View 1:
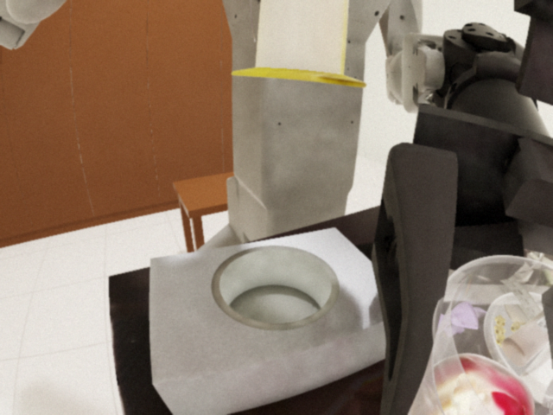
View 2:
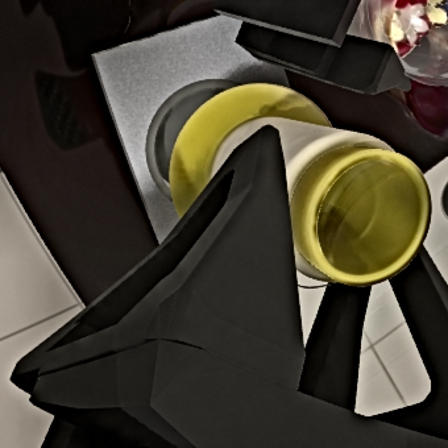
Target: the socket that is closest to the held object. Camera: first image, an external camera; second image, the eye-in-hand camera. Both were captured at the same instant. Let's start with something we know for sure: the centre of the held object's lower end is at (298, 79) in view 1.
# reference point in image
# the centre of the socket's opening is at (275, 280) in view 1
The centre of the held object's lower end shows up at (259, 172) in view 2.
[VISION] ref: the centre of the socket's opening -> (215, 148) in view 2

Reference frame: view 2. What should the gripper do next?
Tilt the held object's tail end 3° toward the bottom of the picture, pivoting on its leading end. Shift the held object 10.6 mm right and 8.1 mm toward the bottom of the picture. Then guide it straight in.
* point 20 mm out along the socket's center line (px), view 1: (276, 249)
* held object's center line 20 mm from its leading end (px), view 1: (302, 34)
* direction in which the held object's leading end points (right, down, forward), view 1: [-0.07, 0.89, 0.46]
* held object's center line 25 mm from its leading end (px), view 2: (290, 185)
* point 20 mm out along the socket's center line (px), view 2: (226, 155)
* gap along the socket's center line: 97.8 mm
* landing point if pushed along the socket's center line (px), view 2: (193, 132)
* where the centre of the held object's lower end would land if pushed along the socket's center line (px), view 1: (289, 268)
